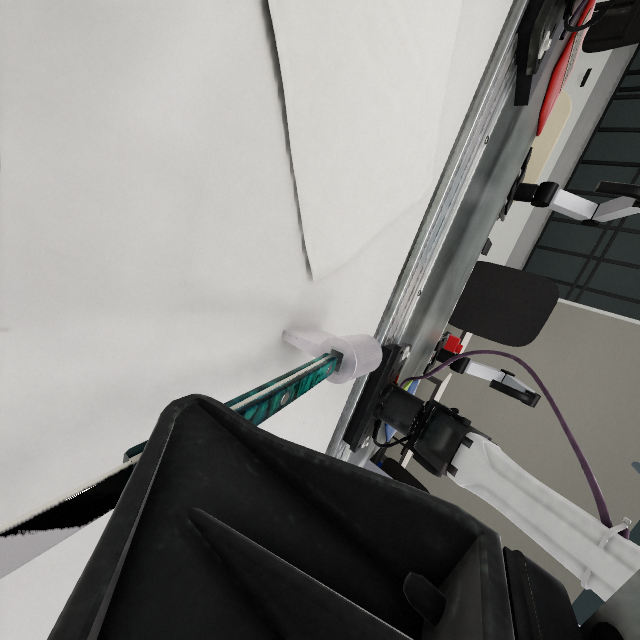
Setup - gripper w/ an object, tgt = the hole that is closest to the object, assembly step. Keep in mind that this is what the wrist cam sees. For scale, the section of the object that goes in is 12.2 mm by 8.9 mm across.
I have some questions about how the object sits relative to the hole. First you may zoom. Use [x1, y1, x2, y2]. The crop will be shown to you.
[280, 310, 380, 410]
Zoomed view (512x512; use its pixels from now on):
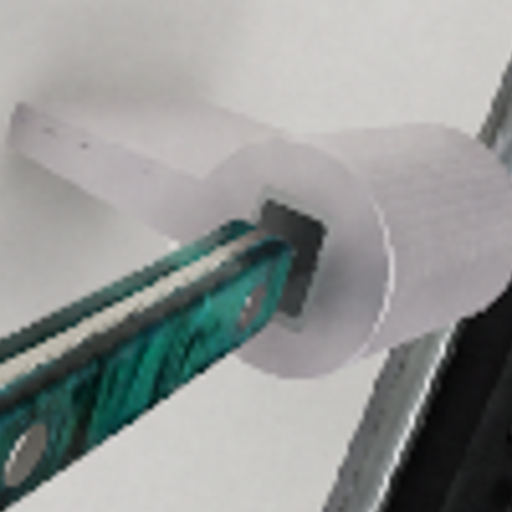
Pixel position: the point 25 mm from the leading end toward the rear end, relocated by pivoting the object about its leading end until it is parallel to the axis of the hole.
(142, 295)
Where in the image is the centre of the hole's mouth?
(281, 258)
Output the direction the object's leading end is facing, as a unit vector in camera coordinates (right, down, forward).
[0.46, -0.10, 0.88]
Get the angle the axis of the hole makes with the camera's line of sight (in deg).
32
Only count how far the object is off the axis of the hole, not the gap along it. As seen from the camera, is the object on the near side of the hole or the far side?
far
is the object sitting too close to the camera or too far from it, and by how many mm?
too far from the camera, 1.5 mm
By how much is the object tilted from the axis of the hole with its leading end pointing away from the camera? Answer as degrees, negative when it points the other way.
5
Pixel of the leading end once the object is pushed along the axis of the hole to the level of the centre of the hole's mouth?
(272, 263)
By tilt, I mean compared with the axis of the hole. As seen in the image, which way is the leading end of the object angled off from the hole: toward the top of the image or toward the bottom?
top
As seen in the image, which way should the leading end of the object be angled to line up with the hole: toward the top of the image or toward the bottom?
bottom
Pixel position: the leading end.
(261, 265)
